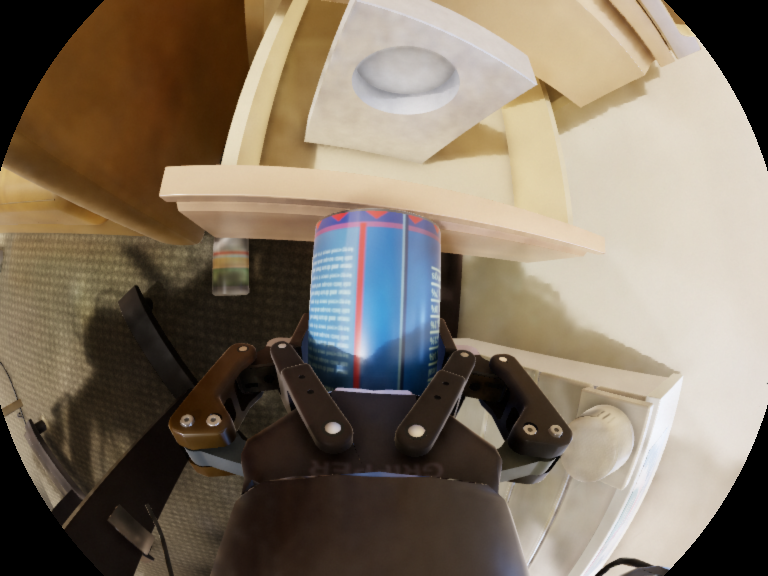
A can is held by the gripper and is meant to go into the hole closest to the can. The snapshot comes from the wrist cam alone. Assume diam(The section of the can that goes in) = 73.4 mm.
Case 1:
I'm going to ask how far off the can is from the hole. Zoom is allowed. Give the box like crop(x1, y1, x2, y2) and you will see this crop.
crop(140, 0, 610, 470)
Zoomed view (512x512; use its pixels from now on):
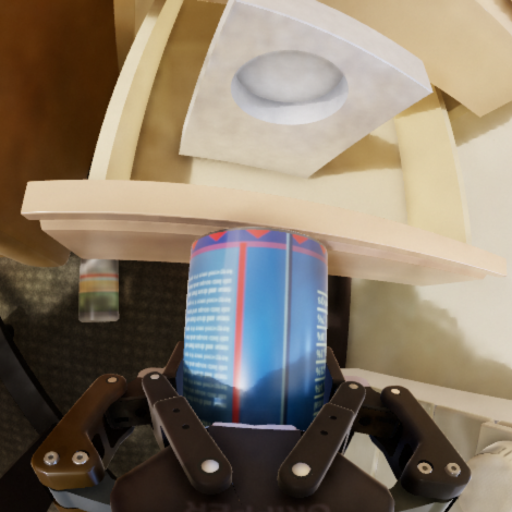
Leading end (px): (259,251)
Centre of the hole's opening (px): (289,92)
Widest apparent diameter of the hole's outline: 118 px
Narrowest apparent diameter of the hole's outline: 74 px
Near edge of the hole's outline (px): (292,50)
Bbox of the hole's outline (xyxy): [230, 50, 348, 124]
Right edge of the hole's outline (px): (347,96)
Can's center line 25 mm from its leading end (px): (257,296)
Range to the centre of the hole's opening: 20.8 cm
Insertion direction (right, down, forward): [0.03, -1.00, 0.02]
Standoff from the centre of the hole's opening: 105.7 mm
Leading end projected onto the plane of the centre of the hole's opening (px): (264,101)
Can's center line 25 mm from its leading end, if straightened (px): (257,297)
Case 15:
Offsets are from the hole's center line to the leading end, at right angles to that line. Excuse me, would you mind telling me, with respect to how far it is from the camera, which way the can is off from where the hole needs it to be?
Too far from the camera
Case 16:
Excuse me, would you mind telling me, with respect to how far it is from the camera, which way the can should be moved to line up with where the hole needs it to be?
Nearer the camera
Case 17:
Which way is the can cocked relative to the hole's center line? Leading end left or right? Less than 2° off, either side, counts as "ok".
ok
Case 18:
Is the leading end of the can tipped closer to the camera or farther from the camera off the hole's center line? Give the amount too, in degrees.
5° farther
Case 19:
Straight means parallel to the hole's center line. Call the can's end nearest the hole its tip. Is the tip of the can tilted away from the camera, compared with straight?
Yes
